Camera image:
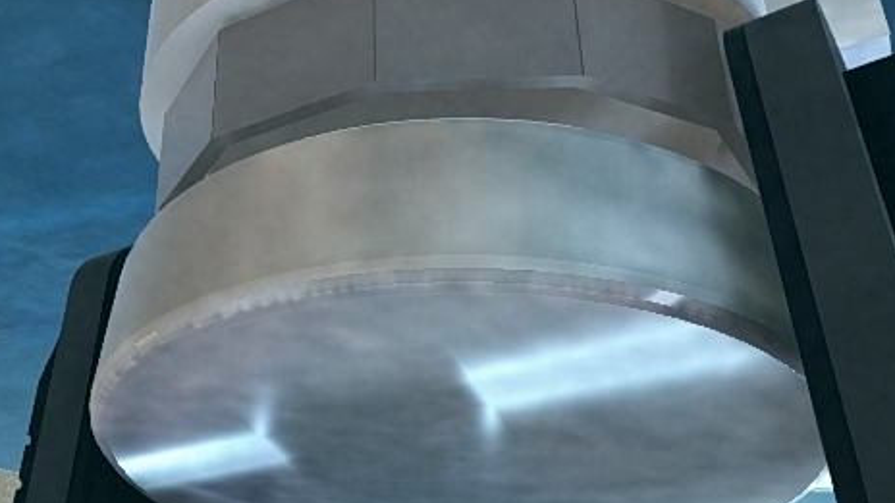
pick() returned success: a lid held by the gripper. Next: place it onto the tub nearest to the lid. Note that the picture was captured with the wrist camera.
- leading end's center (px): (473, 329)
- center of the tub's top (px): (470, 239)
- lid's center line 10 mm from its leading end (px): (471, 439)
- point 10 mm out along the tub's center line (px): (476, 350)
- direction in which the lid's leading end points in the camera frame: [0.01, -0.81, 0.59]
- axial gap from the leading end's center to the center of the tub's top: 7.0 mm
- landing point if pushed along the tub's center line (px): (469, 254)
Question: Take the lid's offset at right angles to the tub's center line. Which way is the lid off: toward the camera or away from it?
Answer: Away from the camera, 3.2 mm.
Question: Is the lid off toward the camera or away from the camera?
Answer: away from the camera
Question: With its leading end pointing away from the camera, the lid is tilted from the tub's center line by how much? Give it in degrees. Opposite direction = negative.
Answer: 9
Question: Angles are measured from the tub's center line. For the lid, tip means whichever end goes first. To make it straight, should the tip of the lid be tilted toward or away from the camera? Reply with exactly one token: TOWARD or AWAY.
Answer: TOWARD
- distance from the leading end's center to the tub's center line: 3.2 mm
